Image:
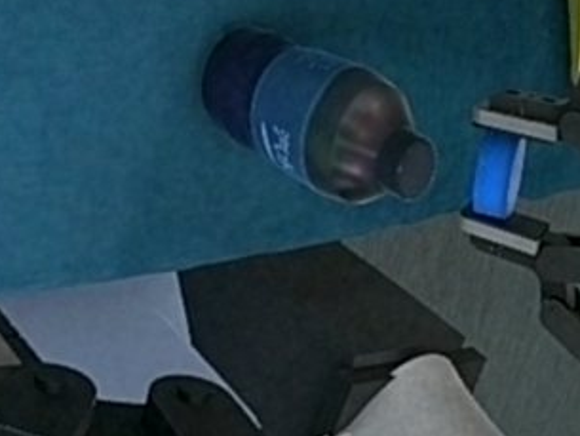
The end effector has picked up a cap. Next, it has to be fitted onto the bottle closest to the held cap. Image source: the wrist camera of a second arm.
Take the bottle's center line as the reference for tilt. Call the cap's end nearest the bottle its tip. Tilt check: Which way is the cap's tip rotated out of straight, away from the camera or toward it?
The tip is rotated 22.3° toward the camera.

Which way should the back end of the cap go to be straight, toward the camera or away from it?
Toward the camera, by 22.3°.

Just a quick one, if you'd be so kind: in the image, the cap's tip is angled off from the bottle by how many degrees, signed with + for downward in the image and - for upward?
+12.3°
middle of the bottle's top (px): (418, 171)
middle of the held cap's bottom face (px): (484, 167)
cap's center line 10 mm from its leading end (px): (505, 173)
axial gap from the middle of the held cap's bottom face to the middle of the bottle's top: 0.0355 m
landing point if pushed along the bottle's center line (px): (426, 136)
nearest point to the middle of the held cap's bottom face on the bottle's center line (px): (474, 203)
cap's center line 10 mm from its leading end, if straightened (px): (501, 176)
